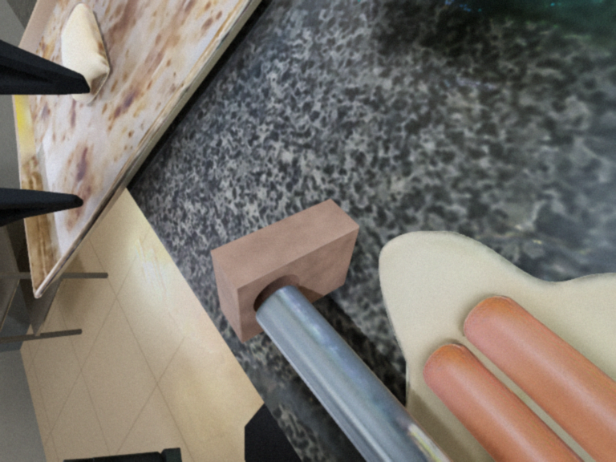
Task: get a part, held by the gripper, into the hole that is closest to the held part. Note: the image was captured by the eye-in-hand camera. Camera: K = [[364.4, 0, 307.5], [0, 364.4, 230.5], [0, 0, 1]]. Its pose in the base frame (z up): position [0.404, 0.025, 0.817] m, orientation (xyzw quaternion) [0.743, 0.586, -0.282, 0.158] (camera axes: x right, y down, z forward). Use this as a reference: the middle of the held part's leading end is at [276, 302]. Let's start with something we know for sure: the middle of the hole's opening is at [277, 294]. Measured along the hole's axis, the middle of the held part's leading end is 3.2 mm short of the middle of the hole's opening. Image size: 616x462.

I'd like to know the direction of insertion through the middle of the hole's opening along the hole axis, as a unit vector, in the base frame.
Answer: [-0.81, -0.58, 0.00]
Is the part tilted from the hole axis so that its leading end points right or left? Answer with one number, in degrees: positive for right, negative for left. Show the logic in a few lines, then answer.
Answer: Leading end at [276, 302]
50 mm back along its center line: [351, 392]
If it were straight, that would be at [344, 396]
The difference has a component of 7.9 px right
At about 2.59 px/mm, that's 7.9 / 2.59 = 3.1 mm
Its rear end leans asin(3.1 / 50) = 4° that way, so its leading end points left
Final answer: -4
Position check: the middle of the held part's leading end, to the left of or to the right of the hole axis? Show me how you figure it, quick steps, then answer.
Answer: Leading end at [276, 302], hole at [277, 294]
Gap along the axis ≈ 3.2 mm
Pushed straight in, it lands at [272, 297]
Its miss has a component of 5.9 px left
Scale that way ≈ 2.18 px/mm
Offset = 5.9 / 2.18 = 2.7 mm
Final answer: left
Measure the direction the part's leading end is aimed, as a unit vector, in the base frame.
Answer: [-0.80, -0.59, 0.09]
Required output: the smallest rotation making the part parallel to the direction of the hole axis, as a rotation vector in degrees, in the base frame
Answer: [3, -4, -1]
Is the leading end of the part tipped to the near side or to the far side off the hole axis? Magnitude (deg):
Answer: near side, 4°
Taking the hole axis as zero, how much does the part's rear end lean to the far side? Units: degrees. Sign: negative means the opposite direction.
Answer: 4
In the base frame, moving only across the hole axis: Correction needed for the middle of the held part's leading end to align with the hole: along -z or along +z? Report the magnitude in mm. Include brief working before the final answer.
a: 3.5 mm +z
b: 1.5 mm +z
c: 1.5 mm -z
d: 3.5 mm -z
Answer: Move right ≈ 2.7 mm, along [-0.48, 0.67, -0.56]
Move to the far side ≈ 0.0 mm, along [0.33, -0.46, -0.83]
z: 2.7 × -0.56 + 0.0 × -0.83 = -1.5 mm
Final answer: c
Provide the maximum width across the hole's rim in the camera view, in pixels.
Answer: 55 px
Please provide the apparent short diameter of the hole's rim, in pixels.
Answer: 24 px
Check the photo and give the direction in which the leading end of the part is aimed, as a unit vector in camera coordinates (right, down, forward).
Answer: [-0.64, -0.63, 0.45]
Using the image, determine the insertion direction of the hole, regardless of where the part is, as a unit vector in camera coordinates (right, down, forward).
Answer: [-0.58, -0.63, 0.52]
